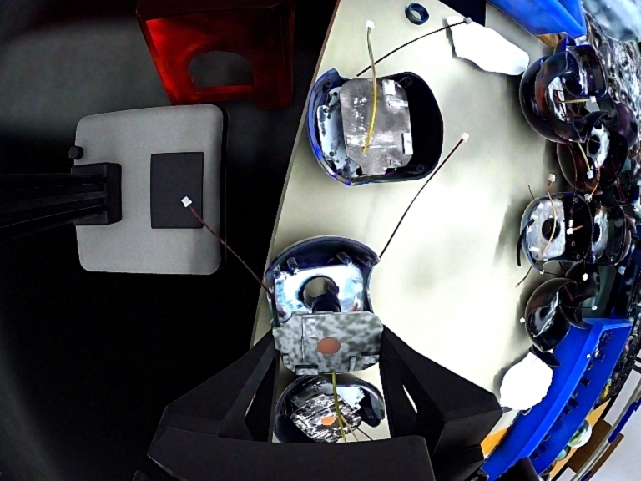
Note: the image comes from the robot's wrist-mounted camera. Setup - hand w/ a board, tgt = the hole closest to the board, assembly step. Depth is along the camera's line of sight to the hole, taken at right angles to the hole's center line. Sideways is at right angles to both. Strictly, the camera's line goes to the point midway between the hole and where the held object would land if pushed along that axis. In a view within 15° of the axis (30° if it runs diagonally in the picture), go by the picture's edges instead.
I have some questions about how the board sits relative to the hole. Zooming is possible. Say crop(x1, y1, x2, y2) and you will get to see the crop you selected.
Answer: crop(280, 240, 410, 370)
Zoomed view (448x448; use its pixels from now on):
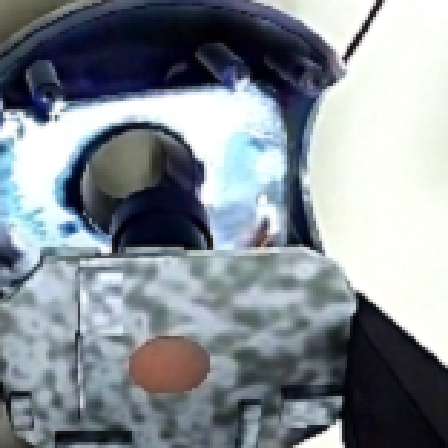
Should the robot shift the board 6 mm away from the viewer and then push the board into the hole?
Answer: No. Tilt the board's tail end 14° to the right and 6° toward the viewer, pivoting on its leading end. Then make that move, and push it straight in.
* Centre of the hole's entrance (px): [141, 187]
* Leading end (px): [160, 225]
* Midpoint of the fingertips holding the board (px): [166, 332]
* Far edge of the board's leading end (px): [180, 259]
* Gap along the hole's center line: 28 mm
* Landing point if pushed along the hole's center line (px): [128, 164]
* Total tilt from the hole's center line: 15°
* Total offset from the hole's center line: 6 mm
